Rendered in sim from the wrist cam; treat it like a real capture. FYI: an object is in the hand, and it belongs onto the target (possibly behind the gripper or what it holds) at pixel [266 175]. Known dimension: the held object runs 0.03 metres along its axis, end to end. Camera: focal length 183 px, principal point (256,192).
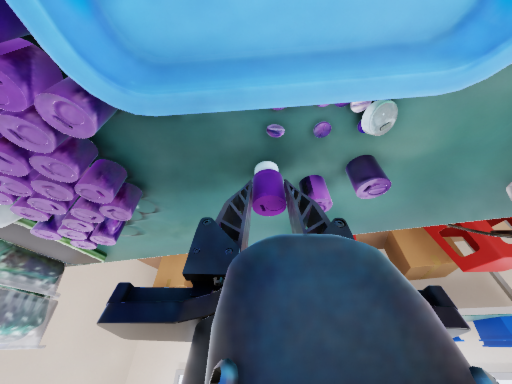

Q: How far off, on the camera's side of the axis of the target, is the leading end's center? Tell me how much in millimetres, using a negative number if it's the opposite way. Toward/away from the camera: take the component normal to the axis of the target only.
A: 2
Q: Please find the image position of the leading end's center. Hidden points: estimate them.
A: (267,180)
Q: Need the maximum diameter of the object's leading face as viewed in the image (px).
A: 30 px
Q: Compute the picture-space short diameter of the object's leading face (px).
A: 22 px
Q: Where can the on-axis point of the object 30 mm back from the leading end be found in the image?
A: (269,206)
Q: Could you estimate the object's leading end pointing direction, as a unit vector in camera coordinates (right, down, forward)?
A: [-0.01, -0.74, 0.67]
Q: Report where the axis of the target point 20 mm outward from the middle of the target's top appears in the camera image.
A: (267,191)
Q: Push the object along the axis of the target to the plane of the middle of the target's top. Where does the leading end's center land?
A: (267,173)
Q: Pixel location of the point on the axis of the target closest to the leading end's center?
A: (267,182)
